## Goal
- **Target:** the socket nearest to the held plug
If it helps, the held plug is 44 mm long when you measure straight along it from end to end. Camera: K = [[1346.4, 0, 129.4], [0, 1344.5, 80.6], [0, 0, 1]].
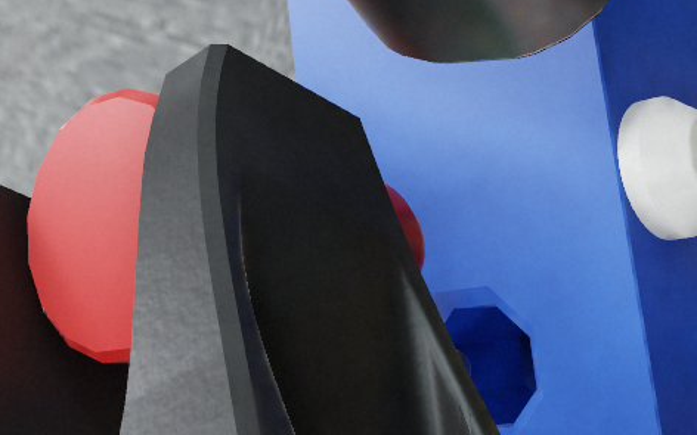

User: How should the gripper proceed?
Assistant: Swing the held plug's rear end 3° toward the bottom of the picture and 4° away from the viewer, pivoting on its leading end. Move the held plug 15.4 mm toward the bottom of the picture and 15.4 mm away from the viewer. Then push it straight in.
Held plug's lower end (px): (382, 249)
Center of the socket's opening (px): (472, 367)
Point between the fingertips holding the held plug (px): (154, 169)
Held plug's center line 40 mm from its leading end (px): (137, 225)
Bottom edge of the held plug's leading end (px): (385, 307)
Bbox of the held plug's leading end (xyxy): [337, 192, 431, 307]
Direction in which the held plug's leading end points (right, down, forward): [0.73, 0.14, 0.67]
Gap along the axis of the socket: 35.6 mm
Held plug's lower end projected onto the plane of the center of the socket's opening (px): (555, 249)
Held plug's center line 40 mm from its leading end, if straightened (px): (118, 249)
